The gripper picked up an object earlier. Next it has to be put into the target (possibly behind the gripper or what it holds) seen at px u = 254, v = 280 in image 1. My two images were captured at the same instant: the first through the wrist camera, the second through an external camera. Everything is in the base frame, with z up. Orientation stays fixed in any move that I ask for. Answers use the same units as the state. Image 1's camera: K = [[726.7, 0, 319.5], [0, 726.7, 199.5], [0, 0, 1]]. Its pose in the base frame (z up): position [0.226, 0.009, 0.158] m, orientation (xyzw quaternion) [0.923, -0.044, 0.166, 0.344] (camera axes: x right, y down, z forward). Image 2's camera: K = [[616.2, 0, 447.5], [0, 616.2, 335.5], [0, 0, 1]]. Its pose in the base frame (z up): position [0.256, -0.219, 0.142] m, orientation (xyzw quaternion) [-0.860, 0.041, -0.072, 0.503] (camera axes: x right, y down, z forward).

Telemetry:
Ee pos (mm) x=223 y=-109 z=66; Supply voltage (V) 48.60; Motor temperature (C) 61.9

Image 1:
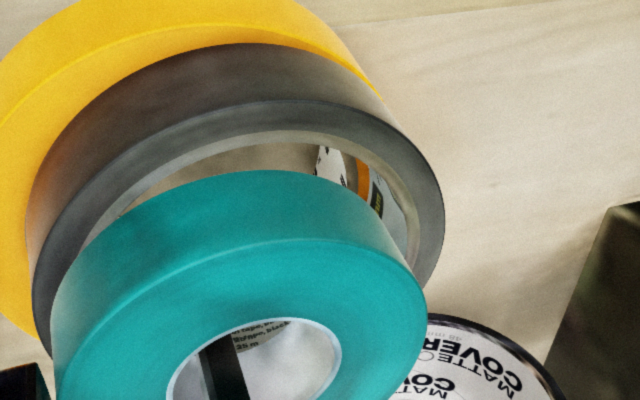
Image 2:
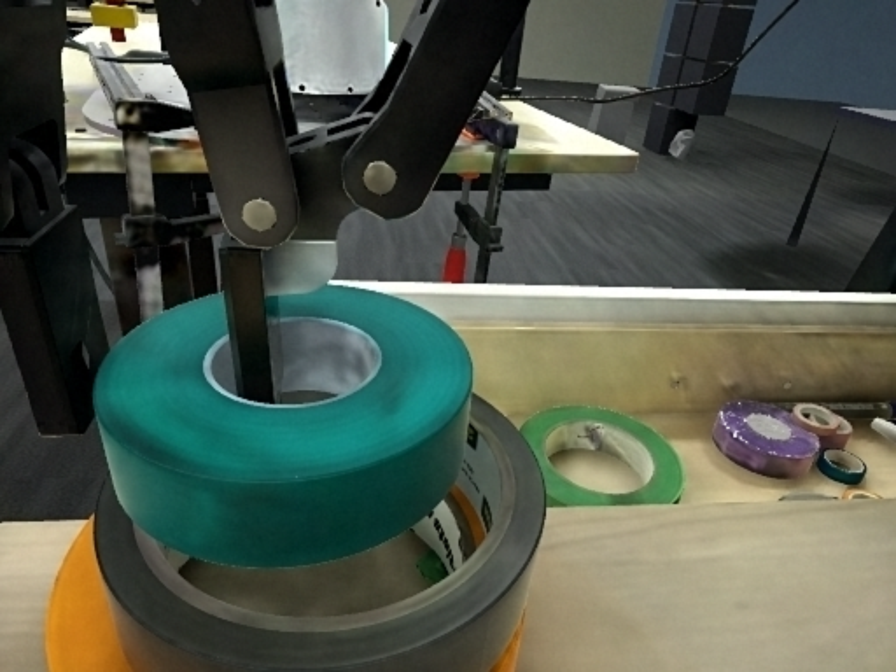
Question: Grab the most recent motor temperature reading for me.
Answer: 61.9 C
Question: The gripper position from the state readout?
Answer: x=223 y=-109 z=66
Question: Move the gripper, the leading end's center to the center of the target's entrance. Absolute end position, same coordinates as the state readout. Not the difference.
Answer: x=230 y=-112 z=58
